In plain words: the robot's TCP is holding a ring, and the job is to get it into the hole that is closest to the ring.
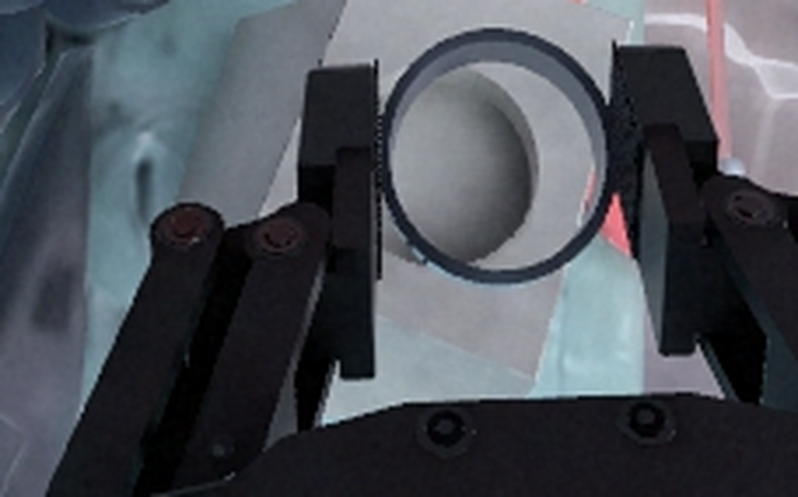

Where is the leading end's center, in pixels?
(493, 165)

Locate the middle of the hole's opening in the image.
(439, 160)

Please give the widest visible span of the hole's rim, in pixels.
206

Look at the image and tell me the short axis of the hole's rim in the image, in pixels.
197

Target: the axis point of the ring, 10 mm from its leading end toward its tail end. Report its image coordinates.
(496, 155)

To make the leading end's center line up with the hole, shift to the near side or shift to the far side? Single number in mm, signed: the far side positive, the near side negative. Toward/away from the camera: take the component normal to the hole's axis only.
11

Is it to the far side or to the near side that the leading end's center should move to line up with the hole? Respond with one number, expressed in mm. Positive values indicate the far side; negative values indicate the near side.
11

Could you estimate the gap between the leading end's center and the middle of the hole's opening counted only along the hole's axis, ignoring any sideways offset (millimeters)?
41

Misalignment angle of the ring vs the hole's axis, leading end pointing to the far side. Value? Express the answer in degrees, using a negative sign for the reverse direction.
11

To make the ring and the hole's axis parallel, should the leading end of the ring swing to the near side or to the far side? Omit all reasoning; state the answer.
Near side

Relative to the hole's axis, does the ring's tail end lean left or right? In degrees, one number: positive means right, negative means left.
-1

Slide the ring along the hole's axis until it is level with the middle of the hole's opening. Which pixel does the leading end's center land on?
(462, 246)
